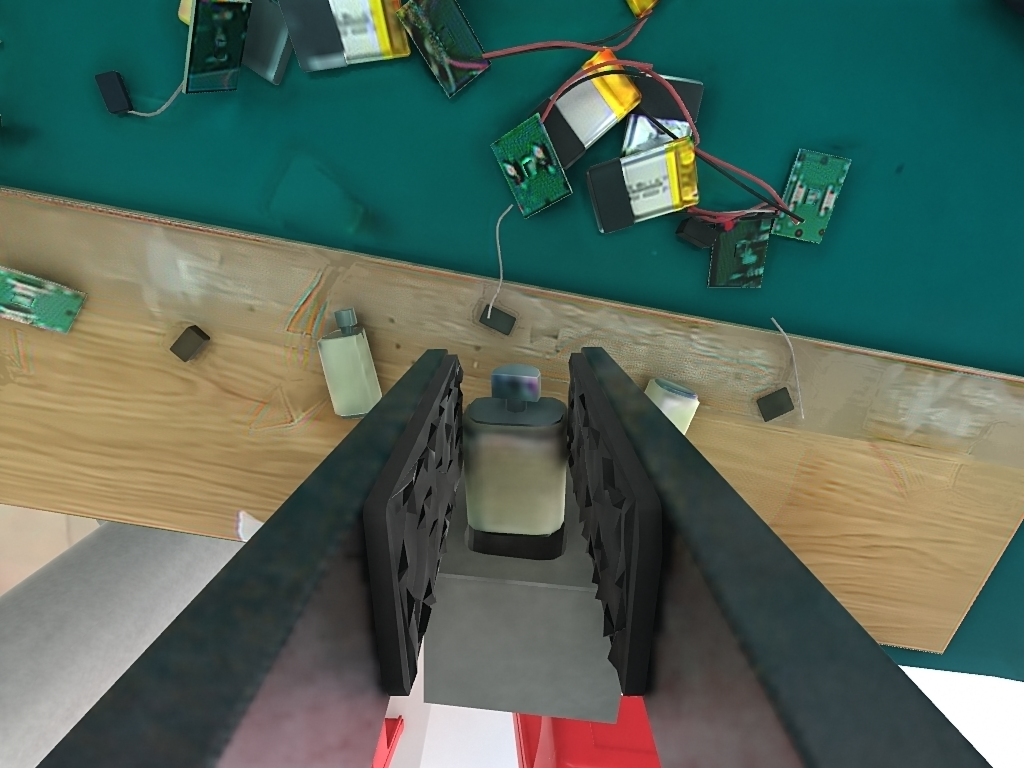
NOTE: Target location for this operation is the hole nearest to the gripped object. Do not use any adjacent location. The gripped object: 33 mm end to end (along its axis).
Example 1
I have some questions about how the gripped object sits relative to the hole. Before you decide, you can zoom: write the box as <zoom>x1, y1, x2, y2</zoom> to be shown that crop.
<zoom>350, 300, 630, 580</zoom>
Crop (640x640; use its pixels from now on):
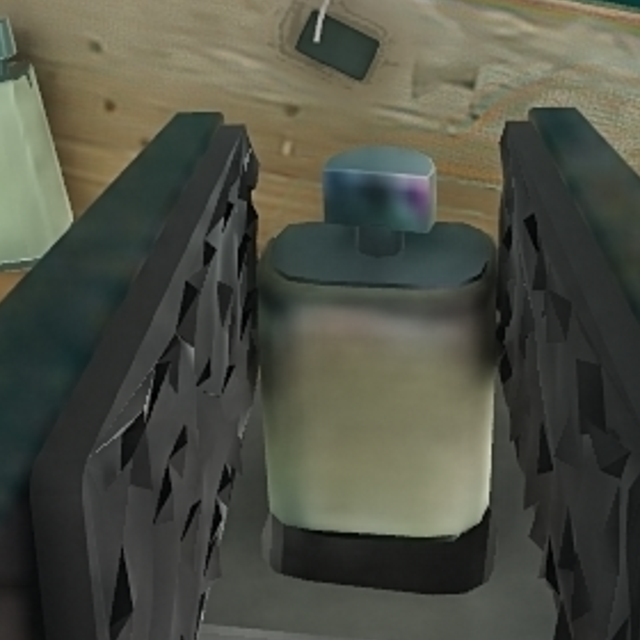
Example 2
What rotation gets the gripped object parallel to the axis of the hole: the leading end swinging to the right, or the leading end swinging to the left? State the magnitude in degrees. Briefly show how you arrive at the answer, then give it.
Leading end at (380, 501)
30 mm back along its center line: (378, 206)
If it were straight, that would be at (402, 194)
The difference has a component of 22.5 px to the left
At about 12.12 px/mm, that's 22.5 / 12.12 = 1.9 mm
Its tail end leans asin(1.9 / 30) = 4° that way, so its leading end points to the right
So: 4° left
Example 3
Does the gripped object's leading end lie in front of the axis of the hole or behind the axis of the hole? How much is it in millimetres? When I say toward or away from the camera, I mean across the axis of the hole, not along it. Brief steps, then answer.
Leading end at (380, 501), hole at (381, 538)
Gap along the axis ≈ 2.5 mm
Pushed straight in, it lands at (378, 524)
Its miss has a component of 13.5 px away from the viewer
Scale that way ≈ 6.61 px/mm
Offset = 13.5 / 6.61 = 2.0 mm
So: 2.0 mm behind
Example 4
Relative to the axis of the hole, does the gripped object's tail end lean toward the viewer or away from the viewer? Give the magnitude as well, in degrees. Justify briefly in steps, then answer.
If it were straight, the gripped object would be seen about 56° from end-on
It's seen about 50° from end-on
Its tail end leans 56 - 50 = 6° toward the viewer, so its leading end points away from the viewer
So: 6° toward
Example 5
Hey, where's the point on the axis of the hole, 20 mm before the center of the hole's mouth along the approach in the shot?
(395, 340)
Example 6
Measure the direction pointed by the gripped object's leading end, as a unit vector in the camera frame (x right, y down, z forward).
[0.01, 0.92, 0.40]
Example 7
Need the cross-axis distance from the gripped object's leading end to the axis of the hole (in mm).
2.1
